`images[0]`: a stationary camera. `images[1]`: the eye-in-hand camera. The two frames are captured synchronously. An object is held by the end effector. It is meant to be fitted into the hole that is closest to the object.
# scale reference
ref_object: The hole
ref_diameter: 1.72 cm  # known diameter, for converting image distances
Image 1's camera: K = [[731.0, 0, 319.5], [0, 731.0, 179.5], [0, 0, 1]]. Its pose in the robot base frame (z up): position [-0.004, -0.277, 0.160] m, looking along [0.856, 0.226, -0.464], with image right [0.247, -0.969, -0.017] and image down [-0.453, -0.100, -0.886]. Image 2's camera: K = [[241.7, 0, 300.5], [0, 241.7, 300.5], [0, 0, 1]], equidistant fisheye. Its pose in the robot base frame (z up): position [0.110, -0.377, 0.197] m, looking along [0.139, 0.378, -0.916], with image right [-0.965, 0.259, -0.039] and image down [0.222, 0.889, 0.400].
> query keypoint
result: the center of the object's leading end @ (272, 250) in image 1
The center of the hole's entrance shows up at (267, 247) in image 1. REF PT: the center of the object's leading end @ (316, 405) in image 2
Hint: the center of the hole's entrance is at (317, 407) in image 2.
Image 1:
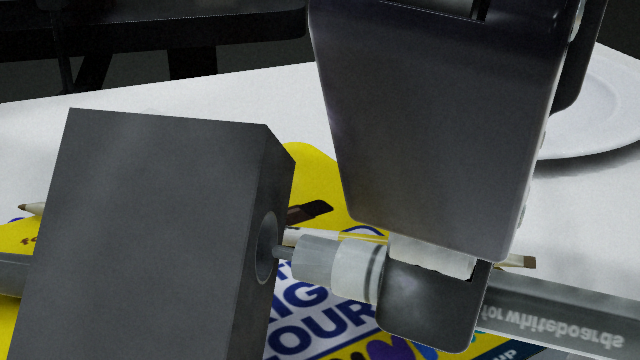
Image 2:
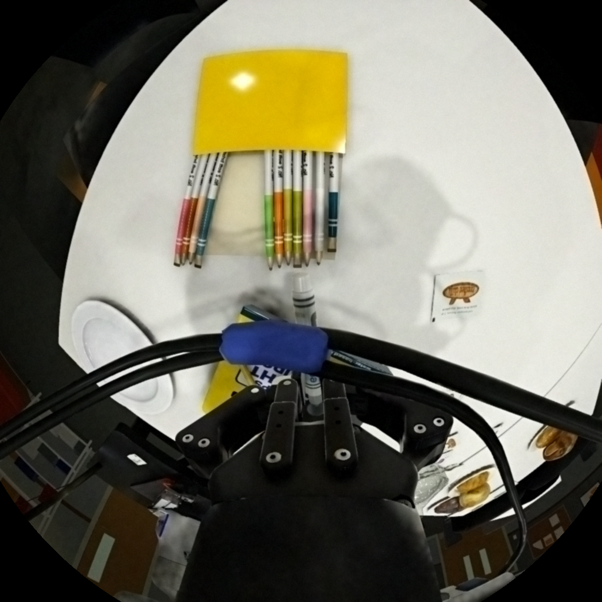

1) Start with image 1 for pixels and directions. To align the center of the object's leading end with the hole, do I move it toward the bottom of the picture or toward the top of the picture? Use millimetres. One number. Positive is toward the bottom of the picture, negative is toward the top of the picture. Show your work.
Leading end at (272, 250), hole at (267, 247)
Gap along the axis ≈ 1.3 mm
Pushed straight in, it lands at (267, 249)
Its miss has a component of 2.0 px toward the bottom of the picture
Scale that way ≈ 3.98 px/mm
Offset = 2.0 / 3.98 = 0.5 mm
Answer: -0.5
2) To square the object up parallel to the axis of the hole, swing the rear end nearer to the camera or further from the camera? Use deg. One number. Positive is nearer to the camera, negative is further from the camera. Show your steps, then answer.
If it were straight, the object would be seen about 74° from end-on
It's seen about 68° from end-on
Its rear end leans 74 - 68 = 6° nearer to the camera, so its leading end points further from the camera
Answer: -6
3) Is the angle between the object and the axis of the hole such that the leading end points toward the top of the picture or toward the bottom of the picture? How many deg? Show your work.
Leading end at (272, 250)
50 mm back along its center line: (469, 295)
If it were straight, that would be at (473, 275)
The difference has a component of 19.9 px toward the bottom of the picture
At about 4.32 px/mm, that's 19.9 / 4.32 = 4.6 mm
Its rear end leans asin(4.6 / 50) = 5° that way, so its leading end points toward the top of the picture
Answer: Up, 5 degrees
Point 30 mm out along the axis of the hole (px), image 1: (384, 262)
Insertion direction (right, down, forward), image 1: [-0.97, -0.10, 0.23]
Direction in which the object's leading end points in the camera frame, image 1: [-0.93, -0.18, 0.34]
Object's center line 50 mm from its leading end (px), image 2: (311, 358)
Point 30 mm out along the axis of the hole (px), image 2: (308, 382)
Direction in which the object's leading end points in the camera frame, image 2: [0.12, 0.92, 0.38]
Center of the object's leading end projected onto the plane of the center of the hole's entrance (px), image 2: (317, 406)
